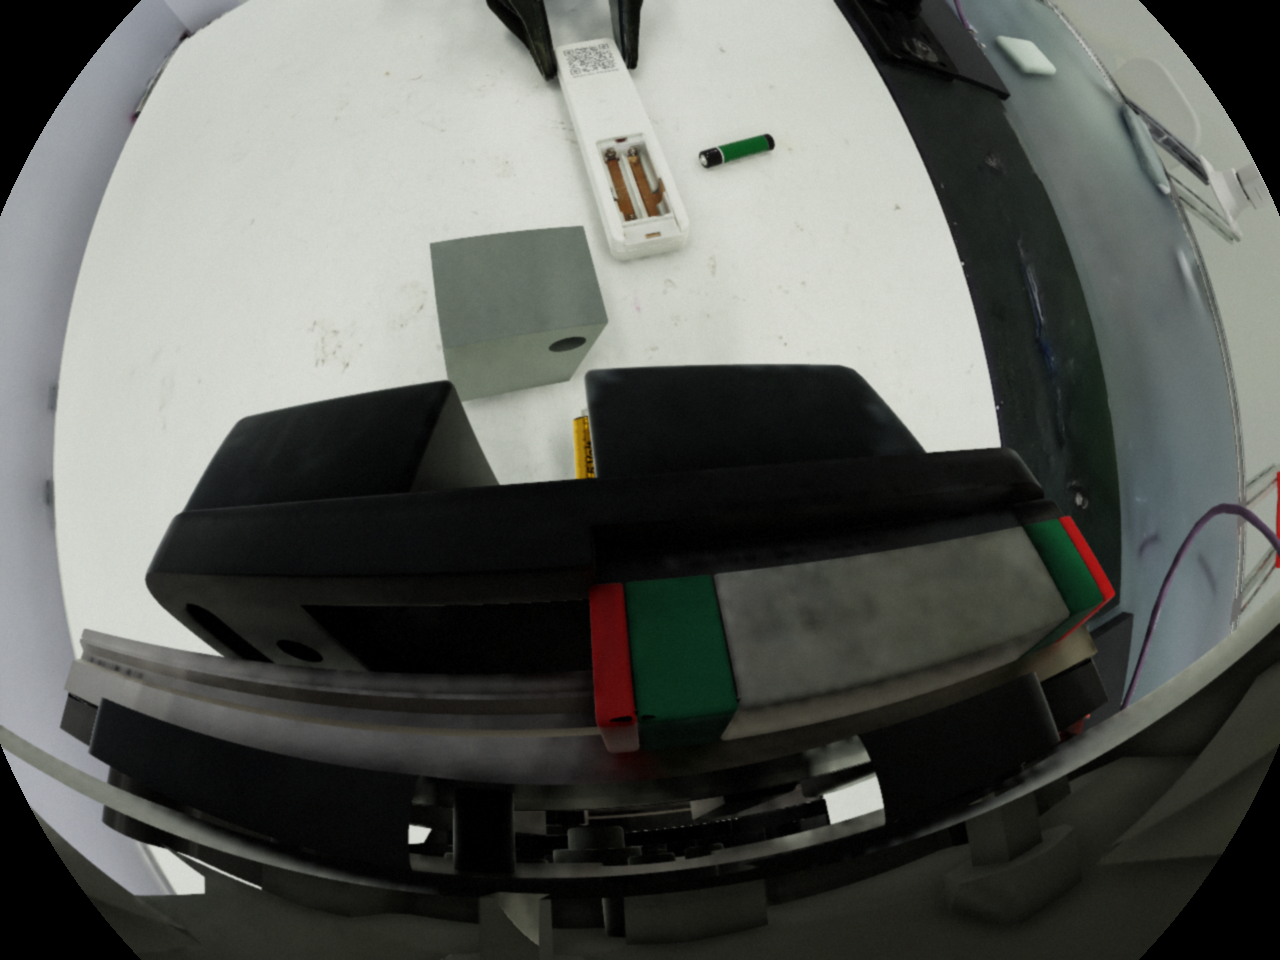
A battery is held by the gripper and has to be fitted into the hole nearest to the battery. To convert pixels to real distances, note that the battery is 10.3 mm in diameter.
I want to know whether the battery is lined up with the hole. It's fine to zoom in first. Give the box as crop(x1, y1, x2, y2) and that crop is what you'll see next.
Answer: crop(480, 300, 680, 500)
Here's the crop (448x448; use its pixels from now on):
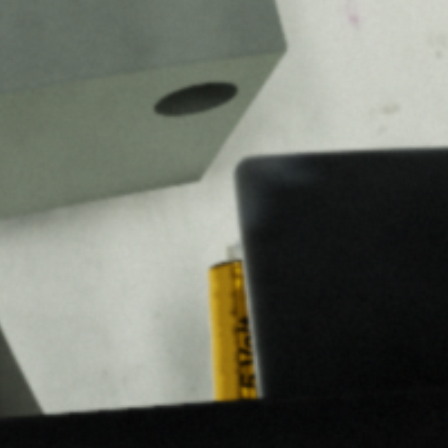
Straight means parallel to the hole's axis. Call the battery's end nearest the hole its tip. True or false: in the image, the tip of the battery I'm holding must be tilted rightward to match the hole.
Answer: False
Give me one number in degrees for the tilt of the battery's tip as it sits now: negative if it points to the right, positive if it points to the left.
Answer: -10.4°
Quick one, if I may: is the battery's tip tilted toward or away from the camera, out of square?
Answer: Away
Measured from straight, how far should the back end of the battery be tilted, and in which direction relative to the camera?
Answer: 4.5°, away from the camera
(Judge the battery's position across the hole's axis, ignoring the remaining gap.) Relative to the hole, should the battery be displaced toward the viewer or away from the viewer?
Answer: Toward the viewer
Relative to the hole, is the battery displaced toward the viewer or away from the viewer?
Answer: Away from the viewer
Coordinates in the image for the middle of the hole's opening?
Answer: (196, 99)
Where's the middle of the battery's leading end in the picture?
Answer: (240, 267)
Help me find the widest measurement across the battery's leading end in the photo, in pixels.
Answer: 69 px
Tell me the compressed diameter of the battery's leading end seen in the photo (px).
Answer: 16 px
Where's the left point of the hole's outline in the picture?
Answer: (154, 110)
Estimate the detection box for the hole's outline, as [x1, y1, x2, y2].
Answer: [153, 82, 237, 116]
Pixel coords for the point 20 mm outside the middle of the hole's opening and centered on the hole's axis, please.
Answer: (226, 224)
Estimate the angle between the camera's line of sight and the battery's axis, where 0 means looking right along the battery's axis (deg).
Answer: 76.0 degrees
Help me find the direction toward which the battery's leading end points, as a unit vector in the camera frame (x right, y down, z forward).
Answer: [-0.07, -0.99, 0.11]
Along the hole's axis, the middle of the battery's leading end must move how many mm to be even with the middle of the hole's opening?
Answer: 26.3 mm
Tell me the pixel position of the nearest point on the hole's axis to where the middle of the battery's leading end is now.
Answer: (236, 265)
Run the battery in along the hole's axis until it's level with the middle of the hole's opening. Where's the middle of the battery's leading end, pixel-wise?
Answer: (201, 103)
